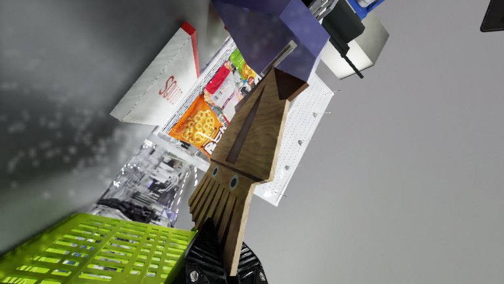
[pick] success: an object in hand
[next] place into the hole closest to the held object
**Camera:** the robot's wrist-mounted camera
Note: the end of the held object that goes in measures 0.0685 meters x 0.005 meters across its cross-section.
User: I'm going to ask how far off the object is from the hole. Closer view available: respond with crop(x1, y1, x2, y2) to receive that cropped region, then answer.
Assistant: crop(150, 0, 430, 280)
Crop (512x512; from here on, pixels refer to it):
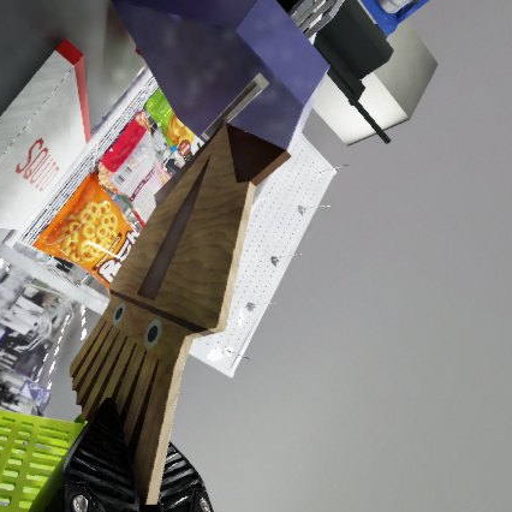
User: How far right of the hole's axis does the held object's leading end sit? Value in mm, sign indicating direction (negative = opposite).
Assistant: 3.7
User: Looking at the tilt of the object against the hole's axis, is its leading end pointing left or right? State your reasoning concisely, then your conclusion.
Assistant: Leading end at x=228, y=124
50 mm back along its center line: x=199, y=187
If it were straight, that would be at x=189, y=182
The difference has a component of 11.5 px right
At about 1.59 px/mm, that's 11.5 / 1.59 = 7.2 mm
Its back end leans asin(7.2 / 50) = 8° that way, so its leading end points left
=> left
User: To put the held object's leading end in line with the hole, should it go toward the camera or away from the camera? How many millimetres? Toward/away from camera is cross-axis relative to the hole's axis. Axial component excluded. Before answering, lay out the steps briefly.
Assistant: Leading end at x=228, y=124, hole at x=228, y=114
Gap along the axis ≈ 12.5 mm
Pushed straight in, it lands at x=237, y=111
Its miss has a component of 7.8 px toward the camera
Scale that way ≈ 1.03 px/mm
Offset = 7.8 / 1.03 = 7.6 mm
=> away, 7.6 mm
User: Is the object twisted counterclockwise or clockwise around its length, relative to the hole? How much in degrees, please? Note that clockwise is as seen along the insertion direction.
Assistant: clockwise, 12°
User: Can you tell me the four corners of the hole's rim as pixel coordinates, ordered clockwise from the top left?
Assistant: x=253, y=80, x=262, y=89, x=210, y=138, x=204, y=132
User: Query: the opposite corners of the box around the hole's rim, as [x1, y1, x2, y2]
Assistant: [204, 80, 262, 138]
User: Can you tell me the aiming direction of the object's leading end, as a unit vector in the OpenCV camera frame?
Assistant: [0.39, -0.89, 0.21]
